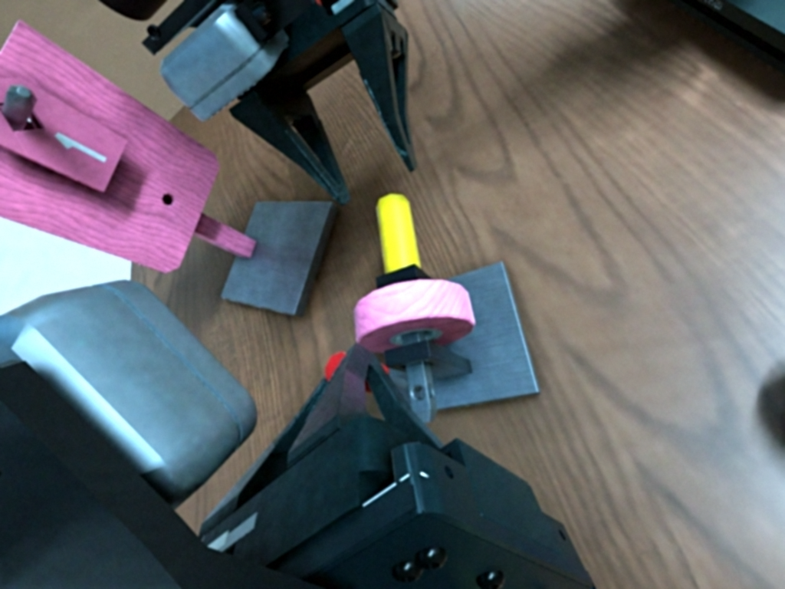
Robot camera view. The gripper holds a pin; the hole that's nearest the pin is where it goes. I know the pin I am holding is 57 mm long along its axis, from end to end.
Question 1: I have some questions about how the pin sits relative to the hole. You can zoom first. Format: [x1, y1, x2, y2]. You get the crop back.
[360, 330, 460, 430]
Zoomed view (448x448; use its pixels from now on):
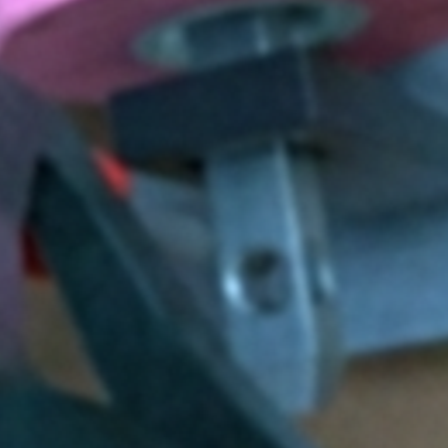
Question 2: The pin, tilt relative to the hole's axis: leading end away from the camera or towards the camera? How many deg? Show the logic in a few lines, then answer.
If it were straight, the pin would be seen about 26° from end-on
It's seen about 35° from end-on
Its tail end leans 35 - 26 = 9° away from the camera, so its leading end points towards the camera
Final answer: Towards, 9 degrees
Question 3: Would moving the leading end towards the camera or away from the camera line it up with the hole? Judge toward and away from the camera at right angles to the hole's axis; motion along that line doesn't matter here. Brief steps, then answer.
Leading end at (213, 248), hole at (260, 279)
Gap along the axis ≈ 2.3 mm
Pushed straight in, it lands at (221, 249)
Its miss has a component of 43.0 px away from the camera
Scale that way ≈ 7.27 px/mm
Offset = 43.0 / 7.27 = 5.9 mm
Final answer: Towards
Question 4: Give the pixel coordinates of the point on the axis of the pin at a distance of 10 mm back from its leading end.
(167, 237)
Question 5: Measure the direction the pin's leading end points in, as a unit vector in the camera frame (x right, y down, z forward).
[0.59, 0.32, 0.74]
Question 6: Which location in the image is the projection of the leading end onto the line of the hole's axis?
(252, 278)
